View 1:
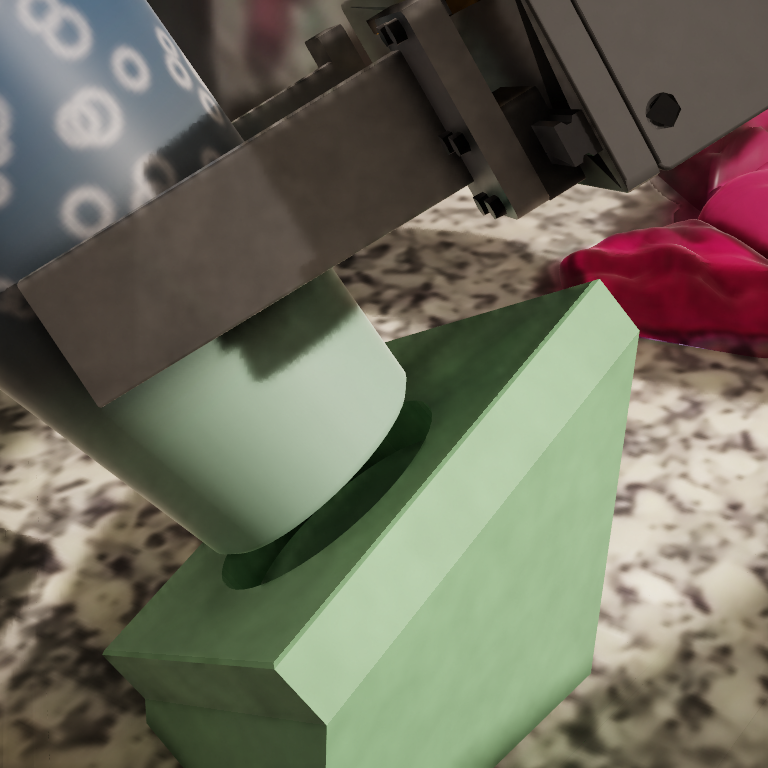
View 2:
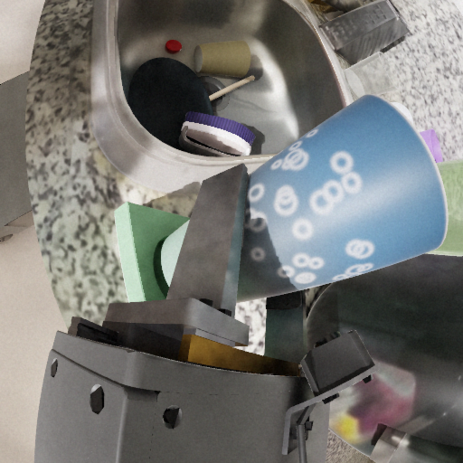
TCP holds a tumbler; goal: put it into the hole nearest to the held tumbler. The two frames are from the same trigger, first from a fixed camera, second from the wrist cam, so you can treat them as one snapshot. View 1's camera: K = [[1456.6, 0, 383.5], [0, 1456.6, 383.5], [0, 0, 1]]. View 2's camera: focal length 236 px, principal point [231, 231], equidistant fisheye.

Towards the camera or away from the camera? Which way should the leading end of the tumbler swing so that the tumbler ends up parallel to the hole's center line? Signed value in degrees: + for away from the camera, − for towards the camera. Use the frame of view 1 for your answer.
-0.4
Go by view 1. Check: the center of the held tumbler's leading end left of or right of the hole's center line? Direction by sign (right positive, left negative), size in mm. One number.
2.0
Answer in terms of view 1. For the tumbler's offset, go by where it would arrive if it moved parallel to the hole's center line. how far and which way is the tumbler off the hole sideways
2.0 mm right
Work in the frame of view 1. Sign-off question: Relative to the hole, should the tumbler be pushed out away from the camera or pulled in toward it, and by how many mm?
Out away from the camera, 2.8 mm
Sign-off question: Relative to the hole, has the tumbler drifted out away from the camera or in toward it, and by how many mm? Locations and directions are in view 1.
In toward the camera, 2.8 mm
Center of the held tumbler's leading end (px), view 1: [313, 463]
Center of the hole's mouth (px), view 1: [325, 491]
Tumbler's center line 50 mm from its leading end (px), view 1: [146, 289]
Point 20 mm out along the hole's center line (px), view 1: [264, 422]
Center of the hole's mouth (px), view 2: [183, 272]
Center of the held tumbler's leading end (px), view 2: [188, 271]
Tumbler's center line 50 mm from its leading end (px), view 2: [253, 242]
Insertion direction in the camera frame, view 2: [-0.84, 0.37, 0.40]
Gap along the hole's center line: 7.1 mm
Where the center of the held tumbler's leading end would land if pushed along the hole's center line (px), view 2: [180, 273]
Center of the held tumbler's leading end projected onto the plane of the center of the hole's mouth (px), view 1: [335, 488]
